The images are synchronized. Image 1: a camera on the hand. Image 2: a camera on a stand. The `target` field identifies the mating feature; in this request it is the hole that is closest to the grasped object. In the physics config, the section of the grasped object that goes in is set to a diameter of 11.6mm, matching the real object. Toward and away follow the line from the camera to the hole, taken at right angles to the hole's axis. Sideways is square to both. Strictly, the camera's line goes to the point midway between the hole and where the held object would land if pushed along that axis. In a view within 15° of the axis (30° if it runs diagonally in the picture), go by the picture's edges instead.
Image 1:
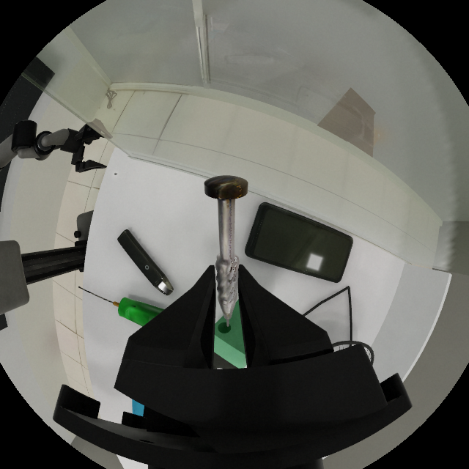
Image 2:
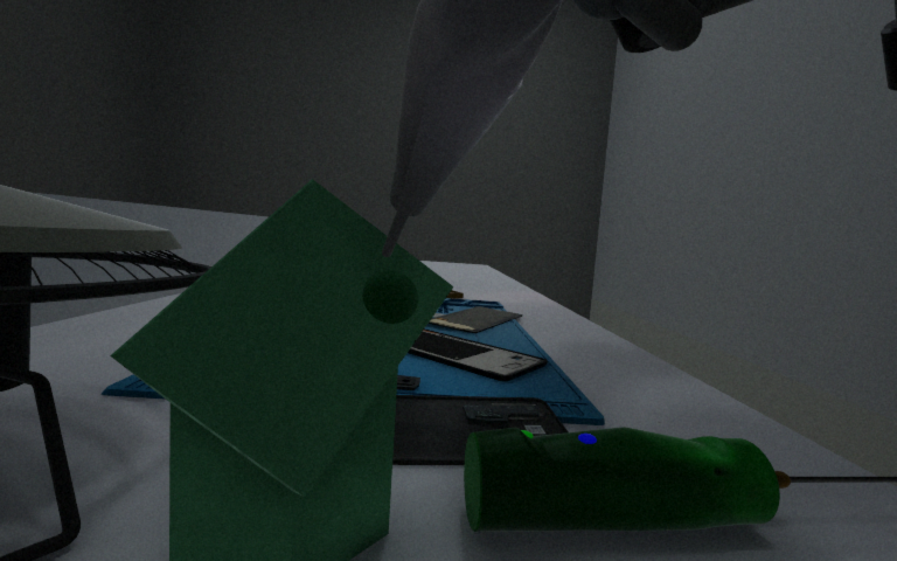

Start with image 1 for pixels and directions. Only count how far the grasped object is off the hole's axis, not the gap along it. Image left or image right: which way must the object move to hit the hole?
Image left
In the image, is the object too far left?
No
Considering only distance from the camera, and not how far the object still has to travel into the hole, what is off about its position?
It is too close to the camera
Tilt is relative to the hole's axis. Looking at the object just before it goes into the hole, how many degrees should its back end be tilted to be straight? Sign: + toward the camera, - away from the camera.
-4°
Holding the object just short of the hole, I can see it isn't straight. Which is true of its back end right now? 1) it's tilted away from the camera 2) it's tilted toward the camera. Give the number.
2
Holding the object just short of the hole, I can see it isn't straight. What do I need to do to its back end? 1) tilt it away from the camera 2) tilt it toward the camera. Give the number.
1
